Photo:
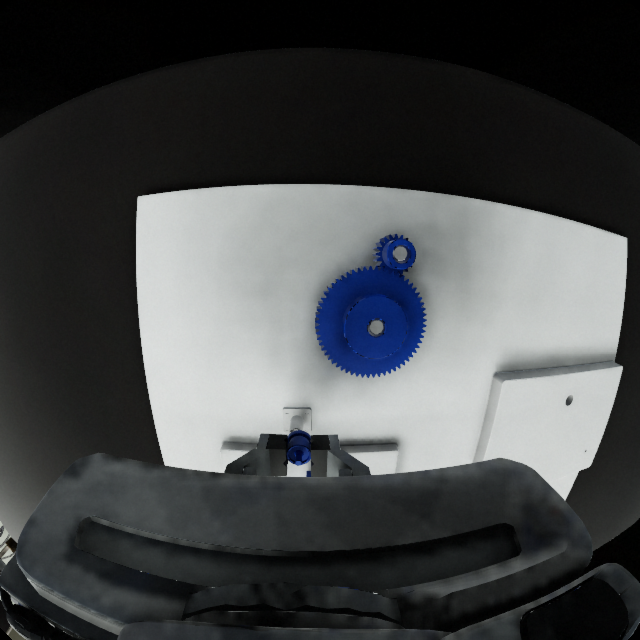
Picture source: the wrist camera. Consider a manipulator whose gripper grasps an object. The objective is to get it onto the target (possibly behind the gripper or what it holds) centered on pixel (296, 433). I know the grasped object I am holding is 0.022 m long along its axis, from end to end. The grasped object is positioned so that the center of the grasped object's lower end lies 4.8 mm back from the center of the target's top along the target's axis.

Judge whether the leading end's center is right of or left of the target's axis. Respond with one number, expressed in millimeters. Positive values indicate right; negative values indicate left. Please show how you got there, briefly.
Leading end at (299, 440), target at (296, 433)
Gap along the axis ≈ 4.8 mm
Pushed straight on, it lands at (299, 436)
Its miss has a component of 4.0 px right
Scale that way ≈ 1.74 px/mm
Offset = 4.0 / 1.74 = 2.3 mm
Answer: 2.3

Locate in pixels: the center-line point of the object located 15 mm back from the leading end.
(298, 455)

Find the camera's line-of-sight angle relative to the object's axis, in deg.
32

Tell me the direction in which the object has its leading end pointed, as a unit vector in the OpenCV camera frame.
[-0.04, -0.16, 0.99]

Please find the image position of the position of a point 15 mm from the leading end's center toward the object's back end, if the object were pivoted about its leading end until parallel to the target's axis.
(298, 456)

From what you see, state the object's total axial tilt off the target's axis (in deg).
2
